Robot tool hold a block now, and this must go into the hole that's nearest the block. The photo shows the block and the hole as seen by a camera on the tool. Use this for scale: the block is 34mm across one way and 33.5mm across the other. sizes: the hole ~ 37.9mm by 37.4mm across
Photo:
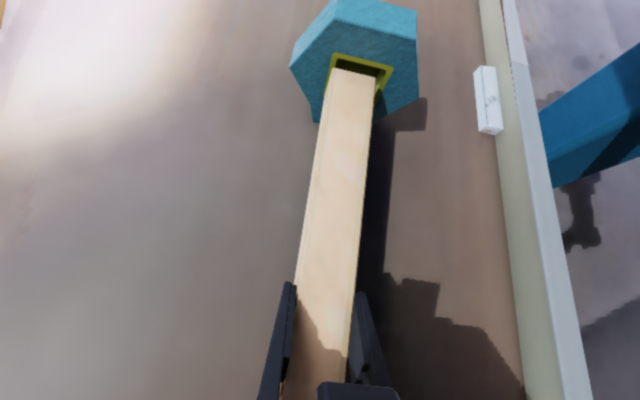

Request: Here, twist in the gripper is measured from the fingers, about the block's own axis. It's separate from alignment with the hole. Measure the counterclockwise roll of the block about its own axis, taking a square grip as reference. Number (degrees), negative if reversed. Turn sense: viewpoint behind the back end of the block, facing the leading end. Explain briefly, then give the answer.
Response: Across its leading end, its midline runs from (328, 82) to (369, 92)
Square in the fingers, that would run from (327, 82) to (369, 91)
So it's rolled about 1° clockwise
Answer: -1
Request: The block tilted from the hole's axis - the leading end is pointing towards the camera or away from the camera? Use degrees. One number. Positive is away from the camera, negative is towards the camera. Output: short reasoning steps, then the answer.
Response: If it were straight, the block would be seen about 45° from end-on
It's seen about 50° from end-on
Its back end leans 50 - 45 = 5° away from the camera, so its leading end points towards the camera
Answer: -5
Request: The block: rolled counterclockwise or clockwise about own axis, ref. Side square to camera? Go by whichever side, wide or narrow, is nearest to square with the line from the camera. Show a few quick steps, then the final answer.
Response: Across its leading end, its midline runs from (328, 82) to (369, 92)
Square to the camera, that would run from (327, 84) to (370, 89)
So it's rolled about 10° clockwise
Answer: clockwise
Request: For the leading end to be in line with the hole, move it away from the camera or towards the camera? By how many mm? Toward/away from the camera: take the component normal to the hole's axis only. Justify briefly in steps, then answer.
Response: Leading end at (348, 87), hole at (355, 83)
Gap along the axis ≈ 4.5 mm
Pushed straight in, it lands at (349, 82)
Its miss has a component of 0.1 px towards the camera
Scale that way ≈ 0.99 px/mm
Offset = 0.1 / 0.99 = 0.1 mm
Answer: away, 0.1 mm
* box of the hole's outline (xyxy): [327, 57, 387, 105]
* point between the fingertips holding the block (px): (321, 300)
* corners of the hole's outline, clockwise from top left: (337, 57), (387, 70), (370, 105), (327, 95)
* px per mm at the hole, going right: 1.3
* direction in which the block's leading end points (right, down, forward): [0.14, -0.95, 0.28]
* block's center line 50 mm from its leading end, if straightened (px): (340, 140)
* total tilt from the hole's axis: 5°
